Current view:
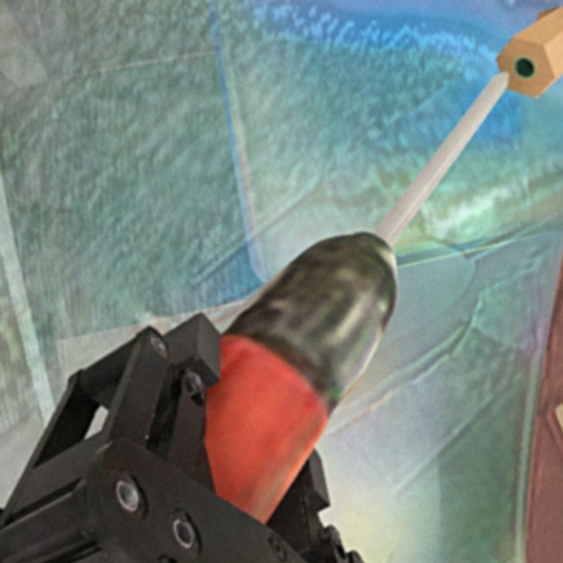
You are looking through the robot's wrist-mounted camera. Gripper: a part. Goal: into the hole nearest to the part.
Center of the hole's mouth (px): (524, 67)
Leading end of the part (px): (506, 73)
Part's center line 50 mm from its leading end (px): (447, 155)
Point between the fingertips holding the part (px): (234, 415)
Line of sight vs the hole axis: 27.0°
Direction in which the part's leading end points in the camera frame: [0.59, -0.68, 0.45]
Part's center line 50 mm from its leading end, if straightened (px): (440, 122)
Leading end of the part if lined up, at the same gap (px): (522, 69)
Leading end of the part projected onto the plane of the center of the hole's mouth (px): (508, 71)
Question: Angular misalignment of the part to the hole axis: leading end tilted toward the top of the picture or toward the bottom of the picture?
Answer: Up
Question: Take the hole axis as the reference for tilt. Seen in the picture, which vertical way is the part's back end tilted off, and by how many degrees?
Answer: Down, 11.6°
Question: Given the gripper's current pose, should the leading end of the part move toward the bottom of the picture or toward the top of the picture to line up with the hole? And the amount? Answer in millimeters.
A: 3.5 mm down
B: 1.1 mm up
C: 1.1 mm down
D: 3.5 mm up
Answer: D
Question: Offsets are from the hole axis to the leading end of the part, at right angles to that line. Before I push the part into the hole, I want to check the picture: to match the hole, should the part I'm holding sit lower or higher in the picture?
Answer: higher
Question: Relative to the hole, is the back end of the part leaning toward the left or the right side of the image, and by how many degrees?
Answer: Toward the right side, 4.2 degrees
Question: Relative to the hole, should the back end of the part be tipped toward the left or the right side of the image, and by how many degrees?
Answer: Toward the left side, 4.2 degrees
